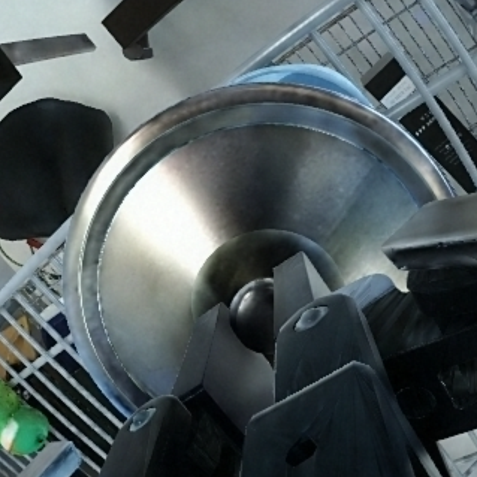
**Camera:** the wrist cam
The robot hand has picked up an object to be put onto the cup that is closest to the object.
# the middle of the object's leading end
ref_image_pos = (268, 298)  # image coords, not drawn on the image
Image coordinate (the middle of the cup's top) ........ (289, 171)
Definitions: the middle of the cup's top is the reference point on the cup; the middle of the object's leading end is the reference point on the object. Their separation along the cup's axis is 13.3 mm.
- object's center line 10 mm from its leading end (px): (269, 315)
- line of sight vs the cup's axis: 19 deg
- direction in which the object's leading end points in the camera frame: [0.04, -0.35, 0.93]
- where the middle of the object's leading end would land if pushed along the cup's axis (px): (277, 271)
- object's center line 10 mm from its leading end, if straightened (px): (261, 323)
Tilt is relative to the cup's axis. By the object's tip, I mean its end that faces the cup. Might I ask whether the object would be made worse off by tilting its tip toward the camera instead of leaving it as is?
No
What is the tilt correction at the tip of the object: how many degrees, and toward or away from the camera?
15° toward the camera
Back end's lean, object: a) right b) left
a
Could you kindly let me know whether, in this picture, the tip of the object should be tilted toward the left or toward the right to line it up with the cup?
The tip should be tilted toward the right.
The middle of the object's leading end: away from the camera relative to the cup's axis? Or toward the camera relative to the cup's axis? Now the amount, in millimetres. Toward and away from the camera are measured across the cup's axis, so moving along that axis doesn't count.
27 mm away
